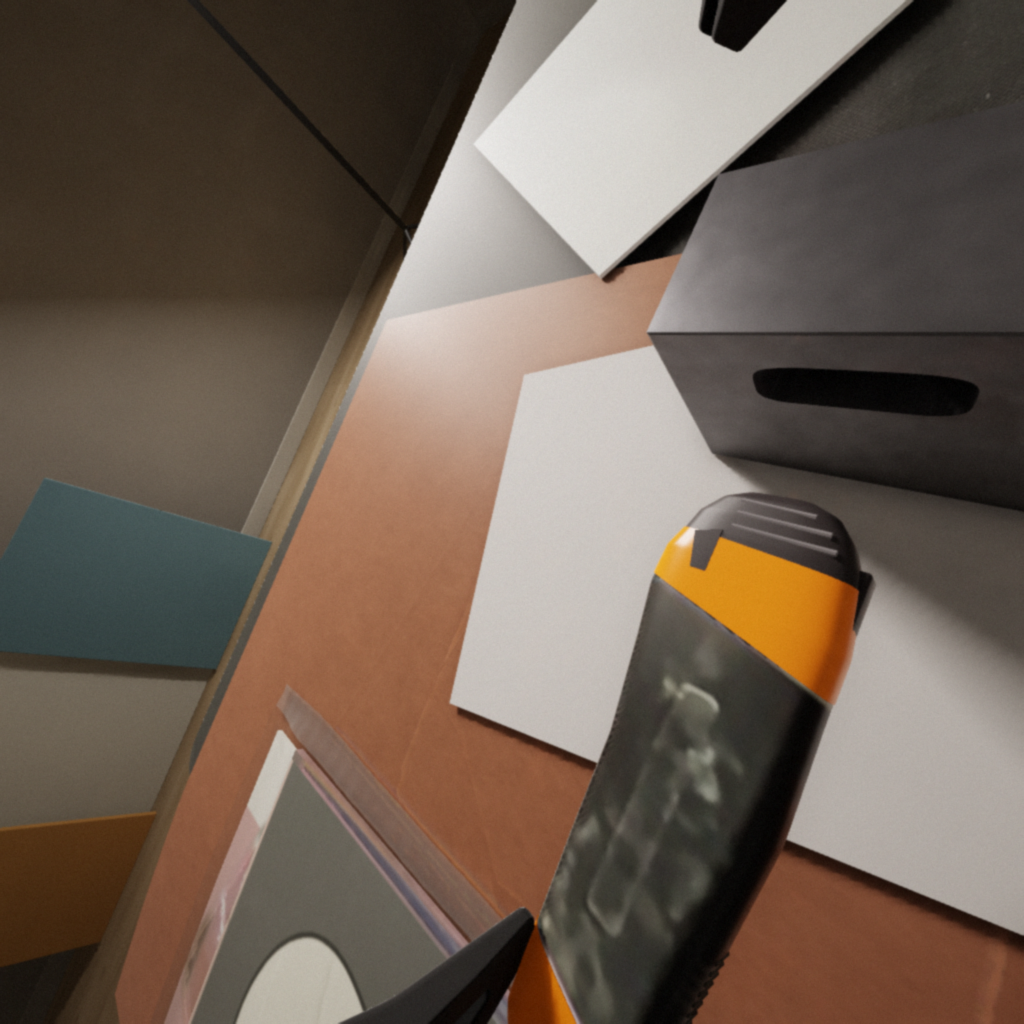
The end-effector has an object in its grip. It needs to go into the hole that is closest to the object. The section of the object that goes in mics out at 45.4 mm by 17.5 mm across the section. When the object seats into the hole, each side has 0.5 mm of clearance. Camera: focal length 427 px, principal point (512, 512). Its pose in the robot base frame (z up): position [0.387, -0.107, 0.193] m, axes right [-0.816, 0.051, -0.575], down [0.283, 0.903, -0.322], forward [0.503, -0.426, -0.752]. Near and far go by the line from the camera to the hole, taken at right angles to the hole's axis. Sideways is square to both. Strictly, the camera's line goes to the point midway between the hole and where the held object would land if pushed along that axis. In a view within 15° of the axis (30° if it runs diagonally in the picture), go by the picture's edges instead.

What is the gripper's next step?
Turn the object 8° clockwise, as seen from its rear end. Shift the object 0.4 cm right and 0.3 cm away from the camera. Then push it straight in.

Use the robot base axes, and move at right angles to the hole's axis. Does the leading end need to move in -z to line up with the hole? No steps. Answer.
yes

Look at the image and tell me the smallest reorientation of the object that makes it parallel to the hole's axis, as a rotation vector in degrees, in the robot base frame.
[-1, 1, -1]

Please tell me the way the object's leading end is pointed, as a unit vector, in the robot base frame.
[-0.56, -0.83, -0.02]
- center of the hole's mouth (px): (849, 390)
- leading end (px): (783, 505)
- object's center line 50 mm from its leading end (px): (707, 691)
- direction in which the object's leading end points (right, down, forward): [0.42, -0.90, 0.09]
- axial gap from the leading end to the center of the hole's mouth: 3.5 cm
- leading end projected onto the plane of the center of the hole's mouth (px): (835, 381)
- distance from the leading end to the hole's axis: 0.5 cm
